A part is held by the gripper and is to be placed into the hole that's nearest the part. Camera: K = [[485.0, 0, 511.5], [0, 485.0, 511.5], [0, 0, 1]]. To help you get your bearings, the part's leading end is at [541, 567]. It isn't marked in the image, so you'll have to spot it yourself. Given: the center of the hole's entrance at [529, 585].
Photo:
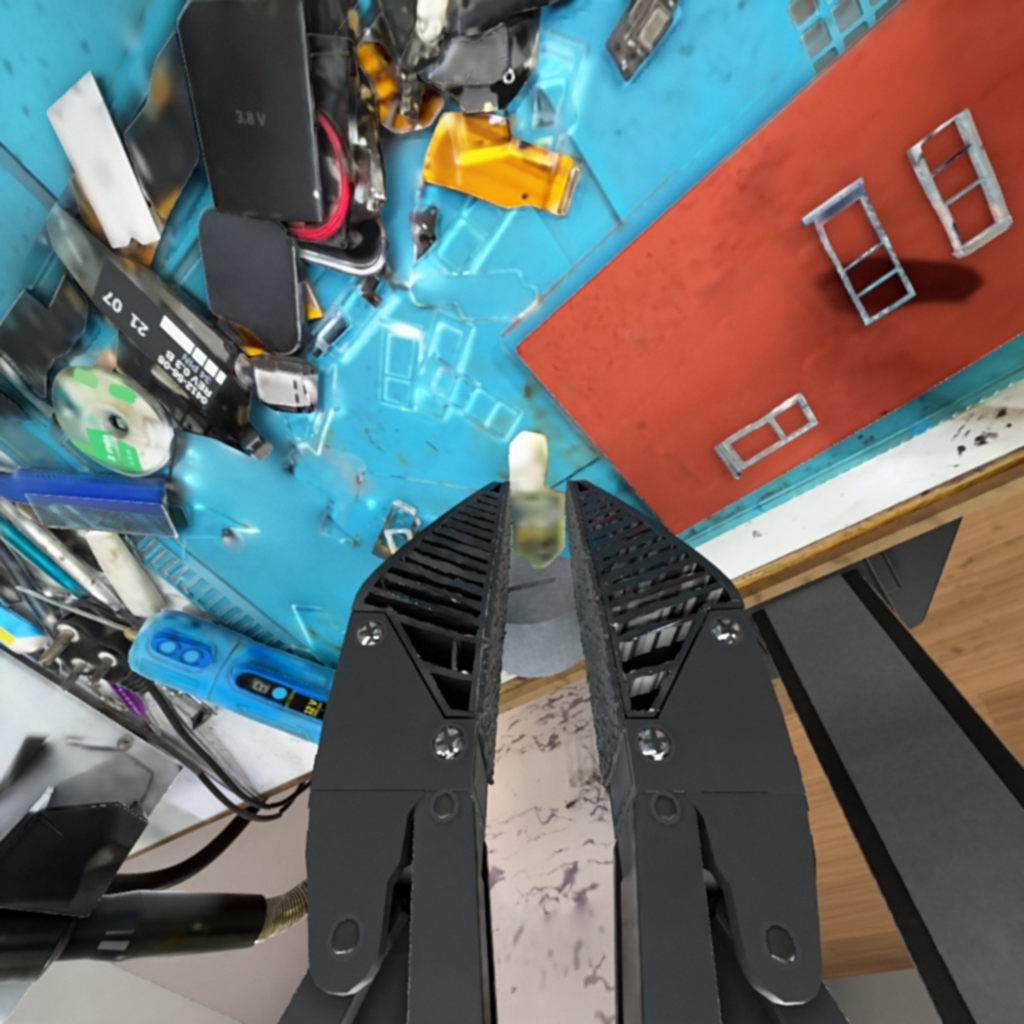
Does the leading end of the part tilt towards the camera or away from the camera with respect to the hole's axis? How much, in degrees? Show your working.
Leading end at [541, 567]
30 mm back along its center line: [528, 483]
If it were straight, that would be at [528, 477]
The difference has a component of 5.5 px towards the camera
At about 1.61 px/mm, that's 5.5 / 1.61 = 3.4 mm
Its back end leans asin(3.4 / 30) = 7° that way, so its leading end points away from the camera
Answer: 7° away
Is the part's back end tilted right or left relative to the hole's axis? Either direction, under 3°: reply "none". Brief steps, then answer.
Leading end at [541, 567]
30 mm back along its center line: [528, 483]
If it were straight, that would be at [528, 477]
The difference has a component of 1.3 px left
At about 3.74 px/mm, that's 1.3 / 3.74 = 0.3 mm
Its back end leans asin(0.3 / 30) = 1° that way, so its leading end points right
Answer: none
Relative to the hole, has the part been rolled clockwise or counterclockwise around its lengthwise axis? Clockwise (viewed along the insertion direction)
Clockwise
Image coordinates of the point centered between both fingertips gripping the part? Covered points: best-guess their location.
[538, 489]
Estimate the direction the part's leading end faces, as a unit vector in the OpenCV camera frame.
[0.15, 0.80, 0.58]
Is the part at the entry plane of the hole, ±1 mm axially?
No
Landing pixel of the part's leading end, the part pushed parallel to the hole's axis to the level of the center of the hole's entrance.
[544, 583]
